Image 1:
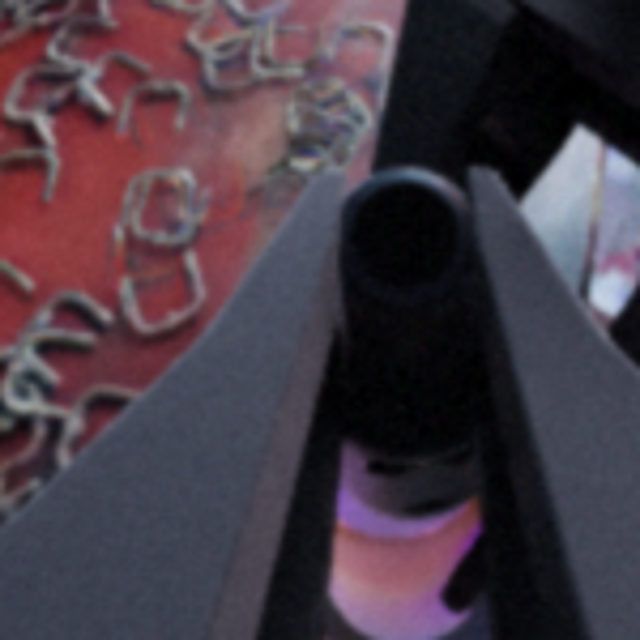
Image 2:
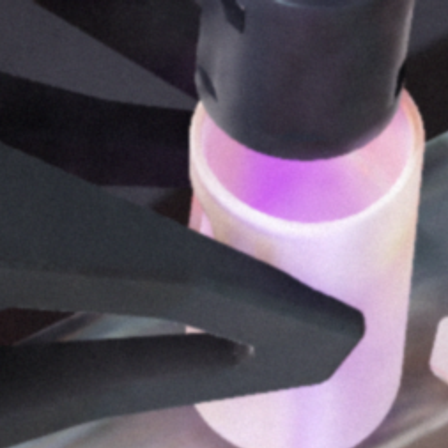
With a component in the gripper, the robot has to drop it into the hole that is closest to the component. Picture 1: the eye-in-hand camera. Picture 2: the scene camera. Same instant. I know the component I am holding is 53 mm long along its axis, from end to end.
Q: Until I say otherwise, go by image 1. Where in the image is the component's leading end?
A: (412, 401)
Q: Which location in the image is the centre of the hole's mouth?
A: (395, 419)
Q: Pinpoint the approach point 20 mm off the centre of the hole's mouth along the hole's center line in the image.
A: (390, 361)
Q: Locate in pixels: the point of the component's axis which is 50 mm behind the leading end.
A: (405, 245)
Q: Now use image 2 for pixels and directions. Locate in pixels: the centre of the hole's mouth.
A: (307, 135)
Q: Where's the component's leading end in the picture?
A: (298, 84)
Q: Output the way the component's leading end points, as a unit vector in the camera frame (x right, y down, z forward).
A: [-0.08, 0.58, 0.81]
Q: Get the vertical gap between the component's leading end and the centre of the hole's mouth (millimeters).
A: 8.4 mm
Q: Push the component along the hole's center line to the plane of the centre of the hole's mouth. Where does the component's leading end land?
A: (296, 121)
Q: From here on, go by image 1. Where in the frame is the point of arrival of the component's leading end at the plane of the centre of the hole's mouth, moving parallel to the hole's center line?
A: (413, 423)
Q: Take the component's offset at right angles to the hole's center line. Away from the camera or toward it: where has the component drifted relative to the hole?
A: Toward it
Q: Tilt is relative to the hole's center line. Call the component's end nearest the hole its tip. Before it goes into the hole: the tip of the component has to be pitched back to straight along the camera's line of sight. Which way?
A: Toward the lens
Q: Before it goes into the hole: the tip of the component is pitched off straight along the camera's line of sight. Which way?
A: Away from the lens
